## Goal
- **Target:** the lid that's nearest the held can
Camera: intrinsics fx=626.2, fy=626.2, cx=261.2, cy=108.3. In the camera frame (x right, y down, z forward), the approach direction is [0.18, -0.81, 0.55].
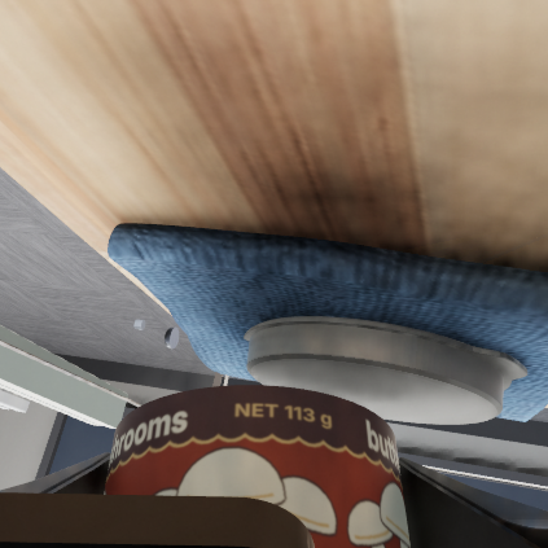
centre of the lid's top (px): (368, 394)
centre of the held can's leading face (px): (254, 448)
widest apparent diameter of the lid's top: 262 px
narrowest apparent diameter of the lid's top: 54 px
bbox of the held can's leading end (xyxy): [114, 385, 395, 494]
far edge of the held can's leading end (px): (261, 495)
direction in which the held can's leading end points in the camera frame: [0.01, -0.66, 0.75]
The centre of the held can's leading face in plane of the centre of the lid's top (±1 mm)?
no
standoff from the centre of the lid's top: 17.0 mm
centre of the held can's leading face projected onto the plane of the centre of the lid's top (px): (267, 372)
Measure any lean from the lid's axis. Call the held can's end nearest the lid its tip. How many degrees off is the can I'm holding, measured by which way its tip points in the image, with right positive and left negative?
-10°
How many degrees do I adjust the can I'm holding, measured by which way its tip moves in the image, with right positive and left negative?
10°
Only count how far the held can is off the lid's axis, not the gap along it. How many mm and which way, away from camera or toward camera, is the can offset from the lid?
4.7 mm toward the camera.
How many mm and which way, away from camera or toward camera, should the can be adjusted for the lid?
4.7 mm away from the camera.
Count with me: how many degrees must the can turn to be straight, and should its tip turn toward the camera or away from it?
14 degrees, toward the camera.
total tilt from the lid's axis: 17°
